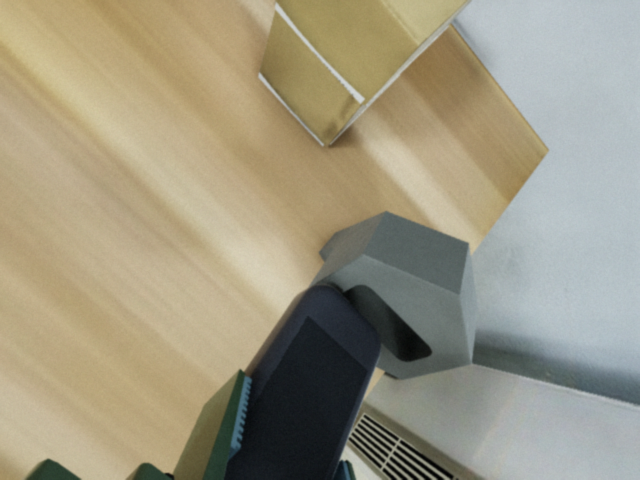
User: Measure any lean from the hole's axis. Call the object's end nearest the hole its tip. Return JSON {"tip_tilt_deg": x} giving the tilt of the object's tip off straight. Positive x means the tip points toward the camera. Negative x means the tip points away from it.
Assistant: {"tip_tilt_deg": 4}
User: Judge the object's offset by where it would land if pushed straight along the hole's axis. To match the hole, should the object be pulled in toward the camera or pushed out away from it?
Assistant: Pushed out
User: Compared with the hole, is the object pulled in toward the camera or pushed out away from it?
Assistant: Pulled in
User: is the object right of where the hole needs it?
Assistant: no
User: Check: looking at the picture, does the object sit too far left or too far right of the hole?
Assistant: Too far left
